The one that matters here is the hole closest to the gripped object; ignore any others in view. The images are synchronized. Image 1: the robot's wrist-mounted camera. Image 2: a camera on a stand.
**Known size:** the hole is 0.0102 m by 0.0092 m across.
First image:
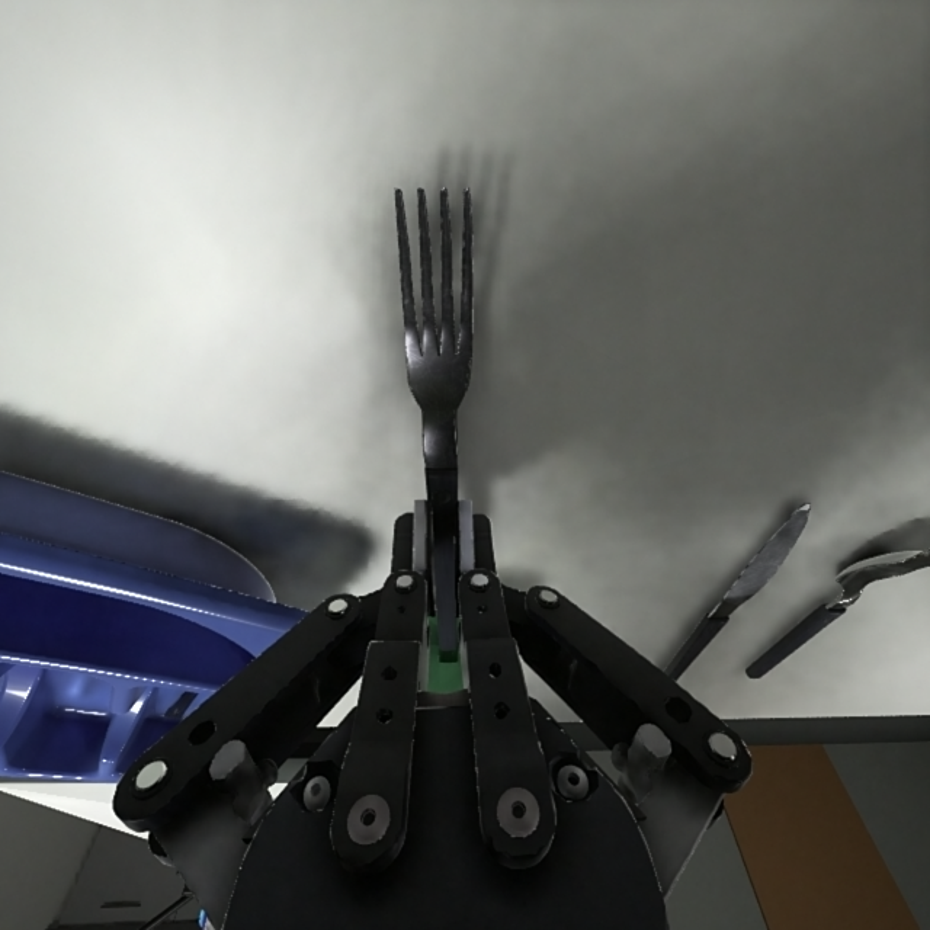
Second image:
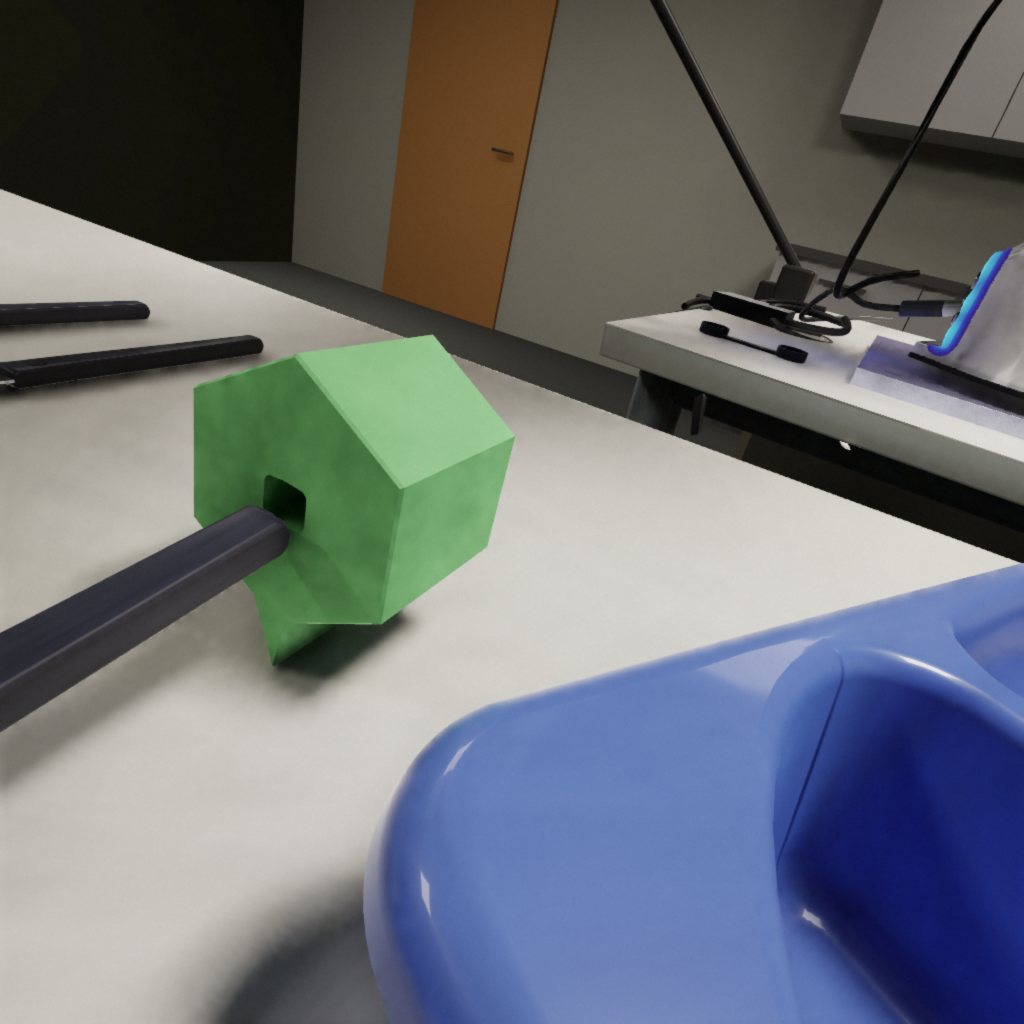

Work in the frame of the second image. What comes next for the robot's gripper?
Swing the gripped object's tail end 6.3 degrees toward the top of the picture and 5.0 degrees toward the viewer, pivoting on its leading end. Shift the gripped object 2.7 mm toward the top of the picture and 2.2 mm toward the viewer. Then guide it straight in.
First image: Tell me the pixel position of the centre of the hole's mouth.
(448, 653)
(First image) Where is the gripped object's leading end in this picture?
(448, 645)
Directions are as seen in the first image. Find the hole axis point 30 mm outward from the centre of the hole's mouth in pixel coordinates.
(447, 626)
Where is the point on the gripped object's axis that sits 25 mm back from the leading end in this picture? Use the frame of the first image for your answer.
(447, 615)
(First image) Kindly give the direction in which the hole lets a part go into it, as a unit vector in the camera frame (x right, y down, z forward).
[-0.01, 0.72, 0.70]
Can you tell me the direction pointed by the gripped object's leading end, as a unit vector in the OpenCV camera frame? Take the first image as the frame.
[0.00, 0.81, 0.59]
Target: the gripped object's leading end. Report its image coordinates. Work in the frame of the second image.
(275, 524)
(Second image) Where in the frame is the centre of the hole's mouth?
(284, 504)
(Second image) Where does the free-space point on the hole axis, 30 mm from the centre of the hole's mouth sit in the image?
(121, 569)
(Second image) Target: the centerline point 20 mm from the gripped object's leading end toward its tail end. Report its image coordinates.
(176, 581)
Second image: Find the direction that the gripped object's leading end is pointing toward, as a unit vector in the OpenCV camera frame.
[0.49, -0.43, 0.76]
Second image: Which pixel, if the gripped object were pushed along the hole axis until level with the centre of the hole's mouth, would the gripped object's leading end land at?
(283, 520)
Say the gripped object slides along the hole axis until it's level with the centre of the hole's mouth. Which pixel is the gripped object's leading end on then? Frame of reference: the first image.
(448, 646)
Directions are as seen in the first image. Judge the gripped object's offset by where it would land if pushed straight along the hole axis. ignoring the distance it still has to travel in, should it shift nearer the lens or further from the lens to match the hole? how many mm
nearer the lens, 3.4 mm
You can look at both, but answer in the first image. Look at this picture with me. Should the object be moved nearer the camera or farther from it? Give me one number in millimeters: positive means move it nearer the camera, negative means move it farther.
+3.4 mm
